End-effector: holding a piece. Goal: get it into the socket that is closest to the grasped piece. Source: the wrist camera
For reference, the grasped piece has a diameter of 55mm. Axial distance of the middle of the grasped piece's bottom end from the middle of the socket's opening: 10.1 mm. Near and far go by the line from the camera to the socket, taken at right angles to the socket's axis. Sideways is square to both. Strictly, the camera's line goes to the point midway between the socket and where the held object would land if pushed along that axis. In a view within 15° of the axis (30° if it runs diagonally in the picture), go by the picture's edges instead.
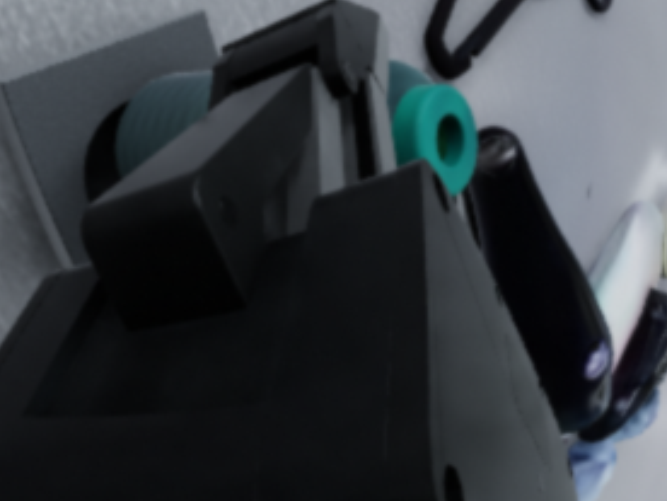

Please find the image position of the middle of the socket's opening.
(158, 171)
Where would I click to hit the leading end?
(180, 149)
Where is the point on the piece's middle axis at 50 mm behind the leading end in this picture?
(271, 148)
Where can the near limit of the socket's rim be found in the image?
(86, 150)
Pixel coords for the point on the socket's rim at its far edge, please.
(223, 189)
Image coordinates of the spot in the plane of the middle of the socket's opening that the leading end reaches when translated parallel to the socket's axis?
(169, 147)
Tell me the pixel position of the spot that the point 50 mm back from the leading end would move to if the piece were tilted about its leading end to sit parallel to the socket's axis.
(252, 166)
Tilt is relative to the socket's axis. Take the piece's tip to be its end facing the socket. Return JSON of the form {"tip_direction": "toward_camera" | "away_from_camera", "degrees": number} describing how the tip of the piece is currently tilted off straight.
{"tip_direction": "toward_camera", "degrees": 6.1}
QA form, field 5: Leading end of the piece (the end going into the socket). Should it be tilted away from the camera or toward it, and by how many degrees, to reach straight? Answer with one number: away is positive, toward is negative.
6.1°
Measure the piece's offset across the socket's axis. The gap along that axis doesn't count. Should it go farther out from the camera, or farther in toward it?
Farther in toward the camera, 1.5 mm.
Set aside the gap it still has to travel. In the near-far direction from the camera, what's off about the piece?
It's too far from the camera.
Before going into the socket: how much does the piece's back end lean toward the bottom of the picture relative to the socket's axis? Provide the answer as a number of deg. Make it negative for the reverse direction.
-7.8
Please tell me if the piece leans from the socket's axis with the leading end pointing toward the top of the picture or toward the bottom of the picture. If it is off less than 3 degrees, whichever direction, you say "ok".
Down
